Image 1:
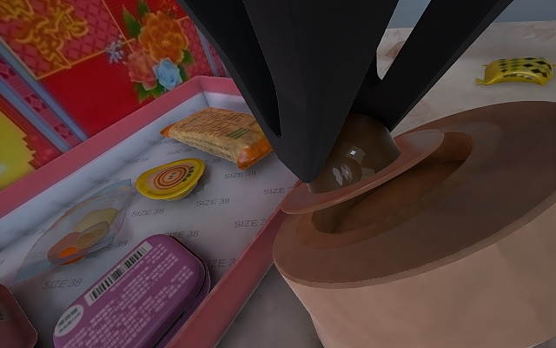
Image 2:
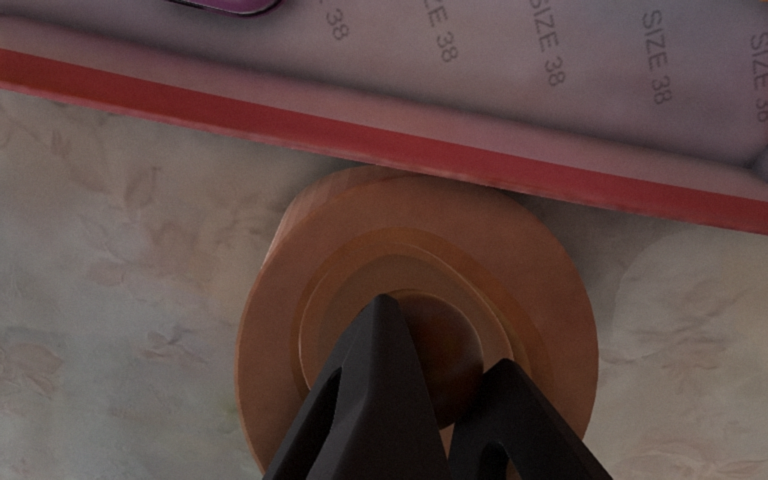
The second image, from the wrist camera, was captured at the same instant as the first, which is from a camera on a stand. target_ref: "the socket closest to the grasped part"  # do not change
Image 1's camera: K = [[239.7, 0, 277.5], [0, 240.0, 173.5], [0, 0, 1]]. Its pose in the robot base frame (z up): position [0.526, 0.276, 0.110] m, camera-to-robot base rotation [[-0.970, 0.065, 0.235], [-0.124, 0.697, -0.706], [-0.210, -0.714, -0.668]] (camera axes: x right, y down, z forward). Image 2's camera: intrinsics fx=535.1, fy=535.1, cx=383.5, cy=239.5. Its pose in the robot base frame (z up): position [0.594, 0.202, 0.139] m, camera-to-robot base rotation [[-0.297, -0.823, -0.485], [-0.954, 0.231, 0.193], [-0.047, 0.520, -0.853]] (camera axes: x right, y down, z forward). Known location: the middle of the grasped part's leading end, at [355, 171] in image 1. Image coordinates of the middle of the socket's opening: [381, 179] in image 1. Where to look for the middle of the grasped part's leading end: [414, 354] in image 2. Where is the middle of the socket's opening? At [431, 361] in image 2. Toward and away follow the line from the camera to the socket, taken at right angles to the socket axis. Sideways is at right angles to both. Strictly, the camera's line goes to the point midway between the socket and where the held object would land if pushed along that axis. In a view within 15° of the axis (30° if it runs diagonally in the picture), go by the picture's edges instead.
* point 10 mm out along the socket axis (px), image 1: [365, 152]
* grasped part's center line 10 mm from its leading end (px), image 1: [340, 141]
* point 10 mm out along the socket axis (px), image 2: [446, 369]
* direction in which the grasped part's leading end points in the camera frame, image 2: [-0.31, -0.01, 0.95]
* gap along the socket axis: 8 mm
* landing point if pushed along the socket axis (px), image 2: [405, 349]
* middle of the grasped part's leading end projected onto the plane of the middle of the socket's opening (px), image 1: [368, 191]
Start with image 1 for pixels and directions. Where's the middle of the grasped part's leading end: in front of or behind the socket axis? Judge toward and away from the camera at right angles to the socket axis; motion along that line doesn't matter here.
in front
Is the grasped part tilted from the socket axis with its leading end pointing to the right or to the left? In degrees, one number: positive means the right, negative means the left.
-6
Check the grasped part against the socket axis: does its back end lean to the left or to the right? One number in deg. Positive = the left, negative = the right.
-6
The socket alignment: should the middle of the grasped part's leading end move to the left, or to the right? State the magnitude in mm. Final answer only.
right, 5 mm
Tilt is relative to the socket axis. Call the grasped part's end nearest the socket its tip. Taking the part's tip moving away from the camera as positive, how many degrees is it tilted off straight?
-3°
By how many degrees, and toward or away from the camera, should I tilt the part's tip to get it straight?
3 degrees, away from the camera.
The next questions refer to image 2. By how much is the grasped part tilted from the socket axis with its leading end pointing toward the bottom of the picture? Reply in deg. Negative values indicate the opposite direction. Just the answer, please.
-1
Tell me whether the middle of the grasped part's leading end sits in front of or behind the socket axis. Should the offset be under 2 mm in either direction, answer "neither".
in front
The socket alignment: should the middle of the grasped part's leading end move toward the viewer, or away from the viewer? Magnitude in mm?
away, 6 mm
